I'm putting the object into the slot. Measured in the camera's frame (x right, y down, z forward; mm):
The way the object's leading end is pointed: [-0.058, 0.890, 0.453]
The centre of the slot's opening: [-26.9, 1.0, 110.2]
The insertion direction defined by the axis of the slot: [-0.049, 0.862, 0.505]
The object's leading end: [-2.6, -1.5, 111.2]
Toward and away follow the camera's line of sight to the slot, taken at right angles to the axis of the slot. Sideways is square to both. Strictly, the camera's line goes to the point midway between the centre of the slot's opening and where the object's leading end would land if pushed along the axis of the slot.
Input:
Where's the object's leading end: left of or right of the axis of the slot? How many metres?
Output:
Right, 0.024 m

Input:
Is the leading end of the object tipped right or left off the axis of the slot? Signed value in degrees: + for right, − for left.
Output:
-1

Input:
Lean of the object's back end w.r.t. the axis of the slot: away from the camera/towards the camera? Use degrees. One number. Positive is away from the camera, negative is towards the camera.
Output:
3
